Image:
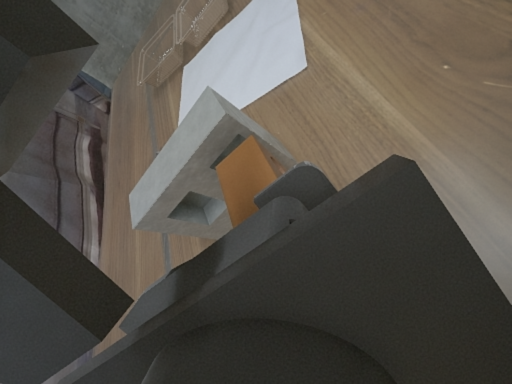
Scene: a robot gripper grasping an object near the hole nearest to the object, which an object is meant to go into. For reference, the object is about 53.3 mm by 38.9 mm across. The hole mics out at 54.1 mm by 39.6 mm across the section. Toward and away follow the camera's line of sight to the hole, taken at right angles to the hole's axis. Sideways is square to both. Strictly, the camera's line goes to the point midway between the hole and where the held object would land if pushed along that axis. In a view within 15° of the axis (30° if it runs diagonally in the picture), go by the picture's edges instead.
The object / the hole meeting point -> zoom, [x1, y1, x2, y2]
[160, 100, 310, 250]
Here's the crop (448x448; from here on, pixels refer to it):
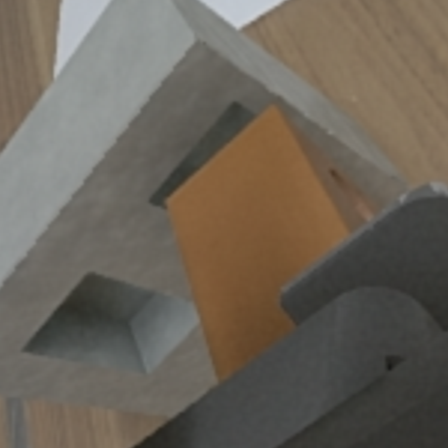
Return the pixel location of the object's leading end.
(278, 204)
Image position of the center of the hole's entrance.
(252, 186)
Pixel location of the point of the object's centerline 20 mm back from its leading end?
(301, 248)
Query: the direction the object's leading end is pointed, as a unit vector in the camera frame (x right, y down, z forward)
[-0.30, -0.66, 0.69]
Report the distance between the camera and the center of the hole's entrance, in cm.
21.0 cm
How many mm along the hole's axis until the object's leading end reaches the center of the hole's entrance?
20.4 mm
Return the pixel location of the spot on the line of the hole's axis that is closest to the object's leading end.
(278, 229)
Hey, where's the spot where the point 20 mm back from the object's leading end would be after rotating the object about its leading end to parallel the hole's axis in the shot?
(309, 252)
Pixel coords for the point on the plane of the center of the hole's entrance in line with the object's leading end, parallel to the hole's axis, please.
(251, 160)
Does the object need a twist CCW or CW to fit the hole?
It needs a 7° twist CCW.
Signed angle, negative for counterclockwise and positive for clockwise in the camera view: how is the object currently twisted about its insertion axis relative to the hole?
7°
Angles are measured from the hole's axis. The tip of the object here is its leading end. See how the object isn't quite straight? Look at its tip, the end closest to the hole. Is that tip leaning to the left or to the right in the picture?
Right
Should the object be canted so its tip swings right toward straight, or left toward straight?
Left
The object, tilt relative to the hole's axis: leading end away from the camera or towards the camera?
Away
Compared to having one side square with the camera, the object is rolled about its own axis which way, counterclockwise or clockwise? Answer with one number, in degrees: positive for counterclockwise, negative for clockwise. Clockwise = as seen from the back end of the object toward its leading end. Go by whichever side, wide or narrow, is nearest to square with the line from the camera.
18
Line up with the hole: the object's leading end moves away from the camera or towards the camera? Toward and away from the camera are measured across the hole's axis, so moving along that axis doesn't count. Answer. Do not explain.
Away
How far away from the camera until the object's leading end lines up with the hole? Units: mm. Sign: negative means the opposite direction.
9.4
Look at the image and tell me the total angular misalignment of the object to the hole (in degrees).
9°
